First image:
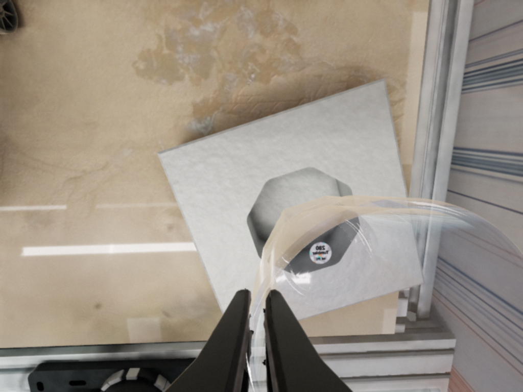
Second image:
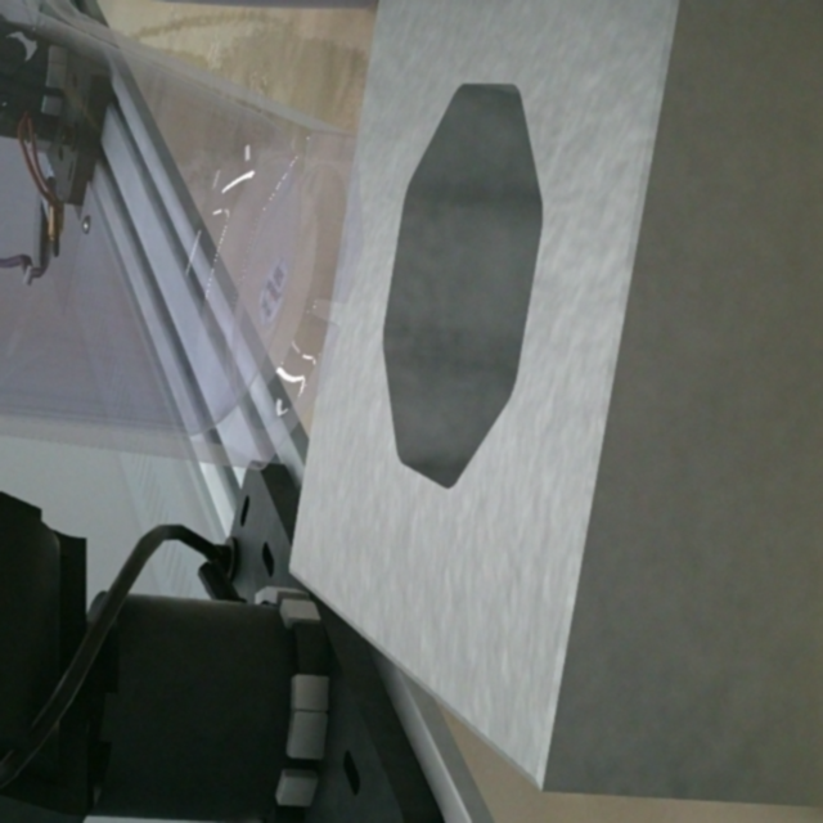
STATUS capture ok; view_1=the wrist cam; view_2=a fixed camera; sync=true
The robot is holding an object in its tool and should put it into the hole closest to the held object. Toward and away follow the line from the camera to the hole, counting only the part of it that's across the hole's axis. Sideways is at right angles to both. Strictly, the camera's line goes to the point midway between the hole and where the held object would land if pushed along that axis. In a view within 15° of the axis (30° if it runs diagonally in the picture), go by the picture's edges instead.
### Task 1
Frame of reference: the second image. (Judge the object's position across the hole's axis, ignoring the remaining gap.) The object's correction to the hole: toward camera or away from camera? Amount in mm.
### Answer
Away from camera, 1.1 mm.
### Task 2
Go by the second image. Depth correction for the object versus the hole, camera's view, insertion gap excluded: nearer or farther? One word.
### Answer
farther
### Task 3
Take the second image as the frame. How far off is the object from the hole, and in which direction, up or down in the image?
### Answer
6.8 mm down
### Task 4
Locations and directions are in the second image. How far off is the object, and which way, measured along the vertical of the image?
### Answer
6.8 mm toward the bottom
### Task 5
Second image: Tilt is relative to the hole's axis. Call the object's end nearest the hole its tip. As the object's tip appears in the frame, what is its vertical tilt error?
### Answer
Tip tilted down
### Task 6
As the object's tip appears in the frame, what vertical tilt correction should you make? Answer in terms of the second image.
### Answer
Tip tilted up
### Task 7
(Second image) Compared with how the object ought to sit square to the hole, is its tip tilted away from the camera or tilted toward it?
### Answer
Away from the camera
